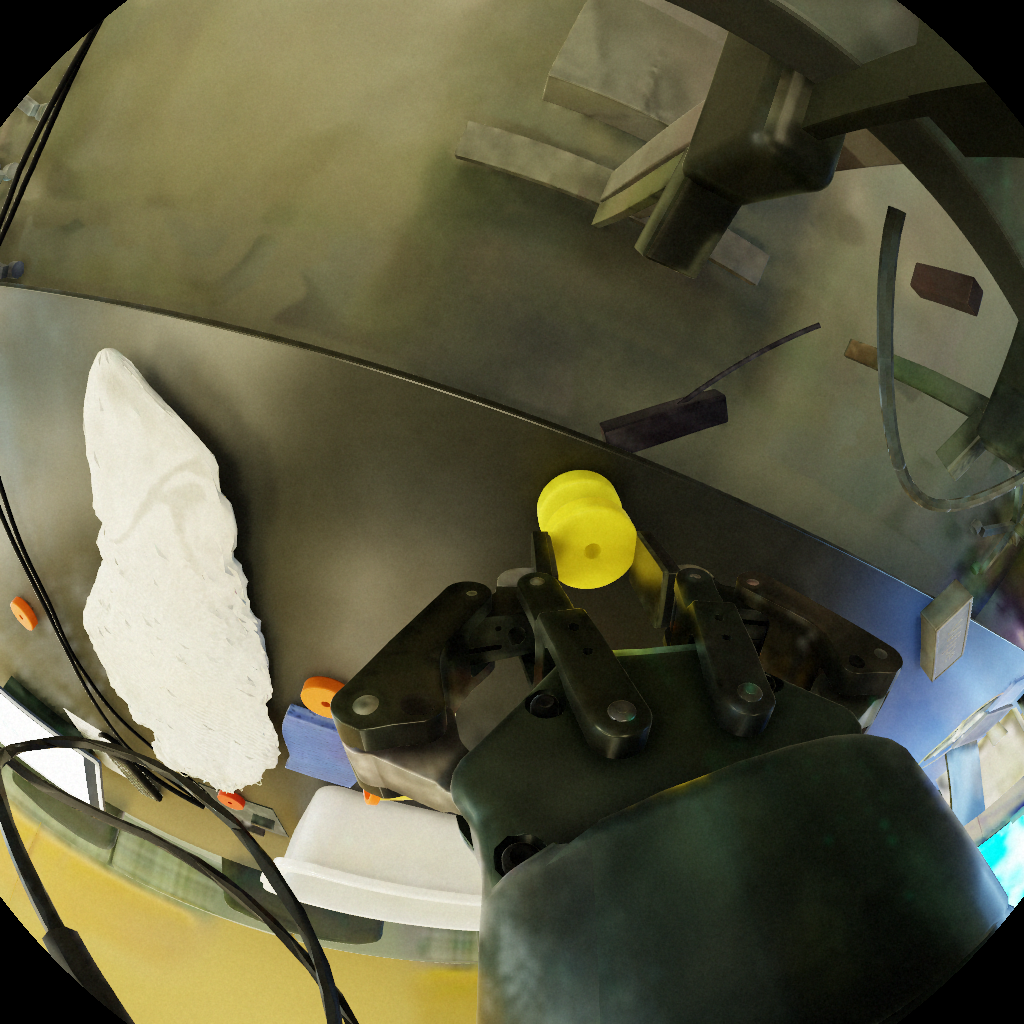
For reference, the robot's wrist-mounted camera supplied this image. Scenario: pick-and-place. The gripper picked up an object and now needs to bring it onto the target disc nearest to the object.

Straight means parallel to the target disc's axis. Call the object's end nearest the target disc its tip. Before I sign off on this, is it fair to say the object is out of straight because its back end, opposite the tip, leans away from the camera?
No
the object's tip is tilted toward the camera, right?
no
